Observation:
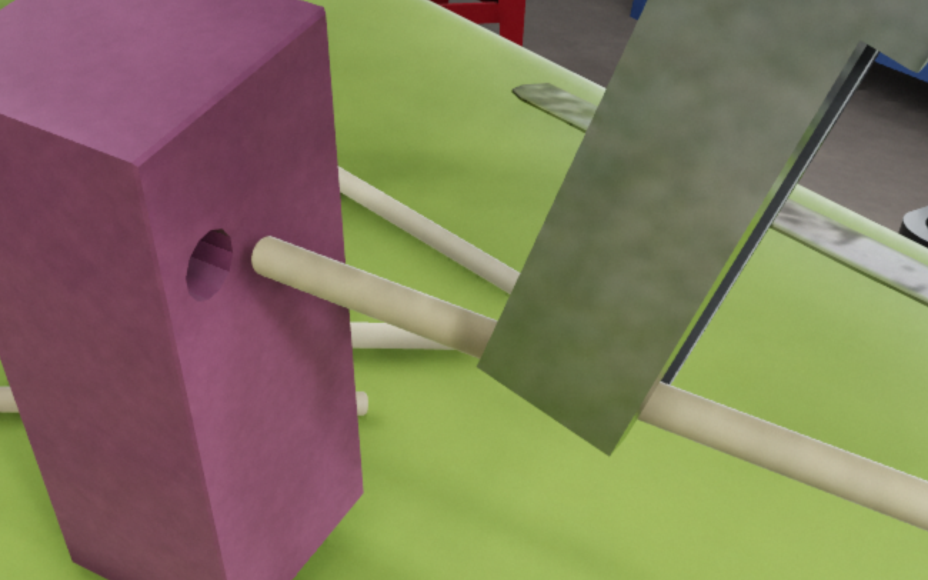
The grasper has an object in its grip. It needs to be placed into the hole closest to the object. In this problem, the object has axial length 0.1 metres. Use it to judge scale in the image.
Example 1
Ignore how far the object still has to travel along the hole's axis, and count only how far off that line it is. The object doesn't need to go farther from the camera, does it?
No, it doesn't.
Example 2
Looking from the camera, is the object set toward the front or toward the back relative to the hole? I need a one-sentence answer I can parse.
It is set toward the back.
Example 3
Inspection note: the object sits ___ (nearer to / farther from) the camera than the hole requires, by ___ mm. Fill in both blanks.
Farther from, 2 mm
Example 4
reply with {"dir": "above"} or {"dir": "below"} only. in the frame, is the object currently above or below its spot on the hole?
{"dir": "above"}
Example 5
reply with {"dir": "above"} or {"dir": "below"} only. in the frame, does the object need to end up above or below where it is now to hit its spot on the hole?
{"dir": "below"}
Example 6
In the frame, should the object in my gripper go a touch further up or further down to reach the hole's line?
down
